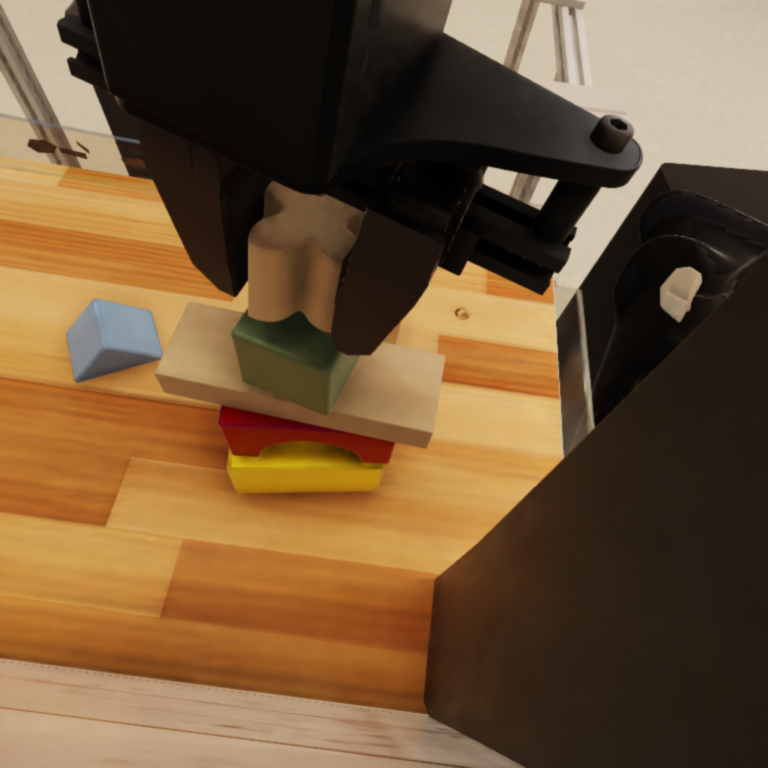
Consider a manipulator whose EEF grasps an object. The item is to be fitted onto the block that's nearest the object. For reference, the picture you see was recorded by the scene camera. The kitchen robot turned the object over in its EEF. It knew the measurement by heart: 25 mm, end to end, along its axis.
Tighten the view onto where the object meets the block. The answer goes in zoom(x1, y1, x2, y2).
zoom(190, 160, 430, 400)
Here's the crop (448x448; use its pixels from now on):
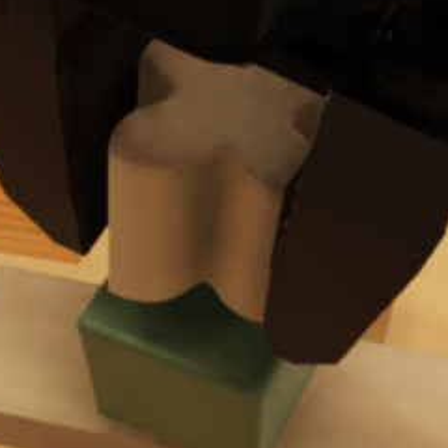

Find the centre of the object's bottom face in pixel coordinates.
[212, 245]

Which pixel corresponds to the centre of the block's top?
[211, 283]

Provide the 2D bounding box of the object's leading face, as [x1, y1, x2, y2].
[104, 162, 307, 333]

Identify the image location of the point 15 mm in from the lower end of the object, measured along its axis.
[222, 167]

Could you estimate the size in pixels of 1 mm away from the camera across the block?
5.6

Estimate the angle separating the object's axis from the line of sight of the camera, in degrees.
40 degrees

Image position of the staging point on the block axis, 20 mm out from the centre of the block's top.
[205, 189]

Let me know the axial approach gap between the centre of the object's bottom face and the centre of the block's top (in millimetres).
8.6 mm

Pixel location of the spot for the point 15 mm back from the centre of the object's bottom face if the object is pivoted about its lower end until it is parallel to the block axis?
[207, 169]

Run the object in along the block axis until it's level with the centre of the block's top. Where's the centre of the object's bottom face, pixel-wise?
[214, 282]

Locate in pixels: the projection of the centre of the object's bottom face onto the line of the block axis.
[208, 246]

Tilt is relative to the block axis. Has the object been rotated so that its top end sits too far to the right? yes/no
yes

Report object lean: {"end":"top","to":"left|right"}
{"end":"top","to":"right"}

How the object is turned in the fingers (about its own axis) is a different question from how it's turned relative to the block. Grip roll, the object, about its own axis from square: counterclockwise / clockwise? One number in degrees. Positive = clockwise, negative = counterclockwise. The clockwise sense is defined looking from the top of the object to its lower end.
-18

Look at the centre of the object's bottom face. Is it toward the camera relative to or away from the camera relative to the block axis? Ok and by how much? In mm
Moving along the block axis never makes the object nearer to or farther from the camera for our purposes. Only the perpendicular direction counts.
Away, 0.1 mm

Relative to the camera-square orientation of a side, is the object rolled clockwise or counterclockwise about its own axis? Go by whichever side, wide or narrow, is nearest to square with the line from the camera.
Clockwise

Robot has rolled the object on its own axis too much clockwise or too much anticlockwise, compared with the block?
anticlockwise

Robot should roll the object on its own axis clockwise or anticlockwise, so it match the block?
clockwise

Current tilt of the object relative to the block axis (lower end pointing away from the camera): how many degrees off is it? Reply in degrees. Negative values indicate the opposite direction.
-1
